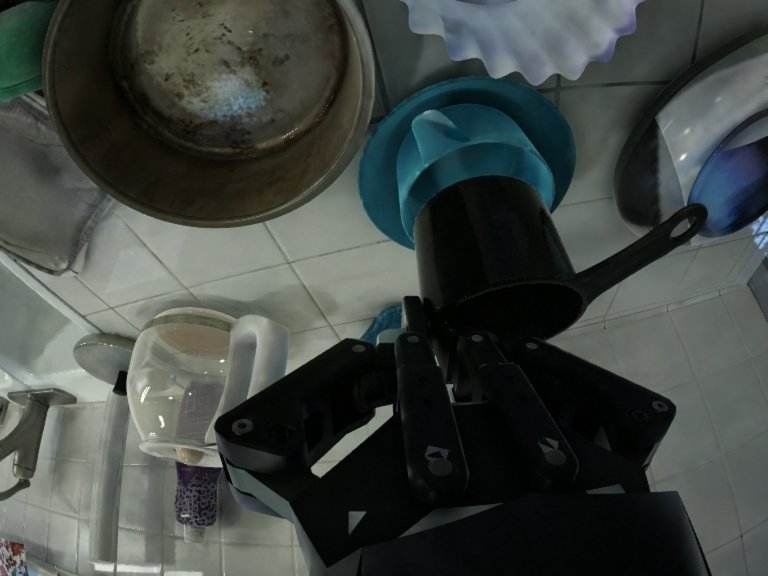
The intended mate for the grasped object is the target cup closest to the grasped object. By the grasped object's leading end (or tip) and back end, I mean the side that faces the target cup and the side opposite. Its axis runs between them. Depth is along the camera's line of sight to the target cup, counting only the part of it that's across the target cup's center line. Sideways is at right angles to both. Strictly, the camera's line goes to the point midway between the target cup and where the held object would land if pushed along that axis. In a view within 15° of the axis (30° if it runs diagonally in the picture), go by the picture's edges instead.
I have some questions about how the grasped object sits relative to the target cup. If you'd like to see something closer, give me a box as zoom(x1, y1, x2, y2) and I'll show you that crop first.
zoom(300, 50, 620, 370)
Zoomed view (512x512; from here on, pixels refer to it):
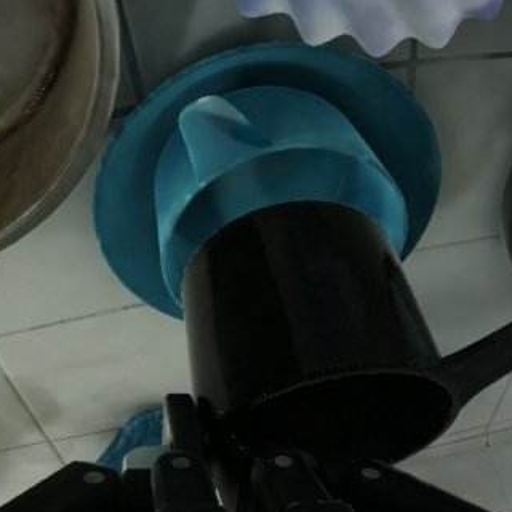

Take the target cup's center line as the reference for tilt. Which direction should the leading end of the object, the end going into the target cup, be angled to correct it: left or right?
left

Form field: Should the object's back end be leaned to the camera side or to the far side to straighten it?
The back end should be leaned 4.7° to the camera side.

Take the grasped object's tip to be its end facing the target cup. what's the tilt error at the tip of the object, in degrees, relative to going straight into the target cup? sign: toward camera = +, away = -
+4.7°

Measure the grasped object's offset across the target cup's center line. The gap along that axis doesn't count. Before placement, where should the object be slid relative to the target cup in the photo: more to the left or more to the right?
It should be slid more to the right.

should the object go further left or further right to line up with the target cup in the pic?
further right

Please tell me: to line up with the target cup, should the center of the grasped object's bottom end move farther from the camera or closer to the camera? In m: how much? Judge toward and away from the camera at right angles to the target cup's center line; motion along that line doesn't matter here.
Farther, 0.014 m

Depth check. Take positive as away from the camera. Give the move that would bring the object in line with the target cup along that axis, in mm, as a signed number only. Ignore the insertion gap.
+14

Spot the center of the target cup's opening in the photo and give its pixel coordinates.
[289, 252]

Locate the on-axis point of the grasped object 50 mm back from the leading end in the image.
[322, 407]

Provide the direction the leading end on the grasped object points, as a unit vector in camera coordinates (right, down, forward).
[-0.08, -0.86, 0.51]

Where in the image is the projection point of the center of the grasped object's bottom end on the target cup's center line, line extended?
[305, 295]

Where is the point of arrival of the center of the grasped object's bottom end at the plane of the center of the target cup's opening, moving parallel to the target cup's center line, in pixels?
[271, 228]
